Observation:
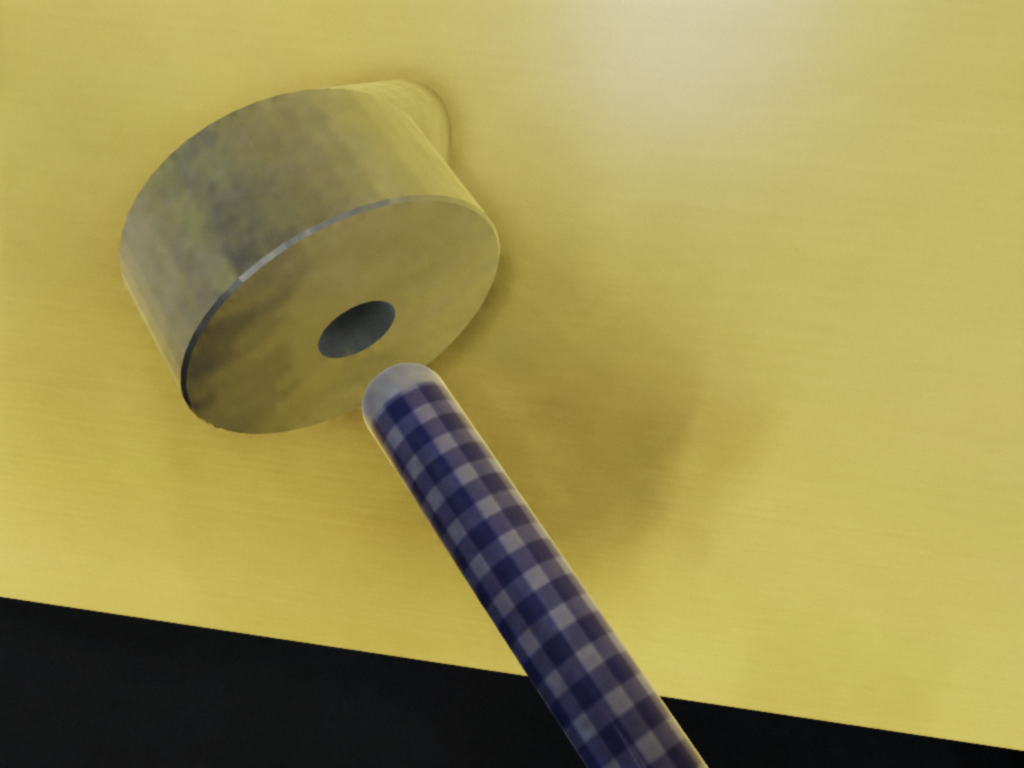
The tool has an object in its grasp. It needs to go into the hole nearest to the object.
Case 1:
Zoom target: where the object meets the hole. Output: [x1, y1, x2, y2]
[170, 280, 560, 670]
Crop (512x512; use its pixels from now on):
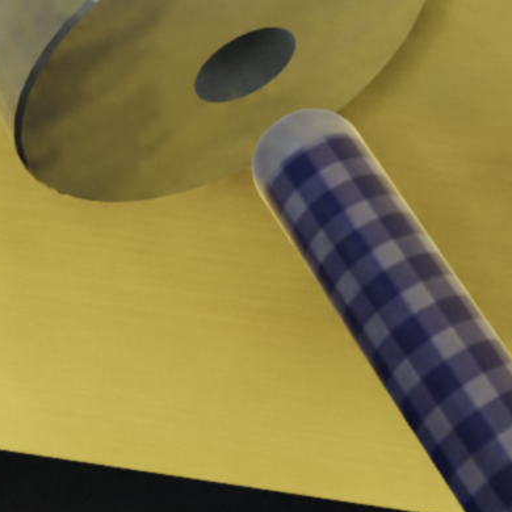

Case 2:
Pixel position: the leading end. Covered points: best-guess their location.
(286, 127)

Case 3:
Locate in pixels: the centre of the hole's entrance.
(246, 66)

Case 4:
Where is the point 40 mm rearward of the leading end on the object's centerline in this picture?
(462, 399)

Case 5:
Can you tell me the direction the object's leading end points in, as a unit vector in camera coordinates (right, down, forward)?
[-0.53, -0.70, 0.48]

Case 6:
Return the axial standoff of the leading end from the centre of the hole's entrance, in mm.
12.2 mm

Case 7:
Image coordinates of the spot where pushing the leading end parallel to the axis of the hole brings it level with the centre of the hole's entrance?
(238, 53)

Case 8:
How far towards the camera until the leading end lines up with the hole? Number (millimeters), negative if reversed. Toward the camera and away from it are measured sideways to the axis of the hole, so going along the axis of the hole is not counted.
-3.6

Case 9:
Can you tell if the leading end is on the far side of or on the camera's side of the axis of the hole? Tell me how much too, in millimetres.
camera's side, 3.6 mm

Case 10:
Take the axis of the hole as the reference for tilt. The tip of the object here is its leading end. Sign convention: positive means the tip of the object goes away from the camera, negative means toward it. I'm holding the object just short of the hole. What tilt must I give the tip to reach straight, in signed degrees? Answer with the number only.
-9

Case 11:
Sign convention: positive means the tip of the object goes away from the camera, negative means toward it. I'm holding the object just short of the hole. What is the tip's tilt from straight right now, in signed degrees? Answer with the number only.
9

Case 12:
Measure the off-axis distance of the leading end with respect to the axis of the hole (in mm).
3.7 mm
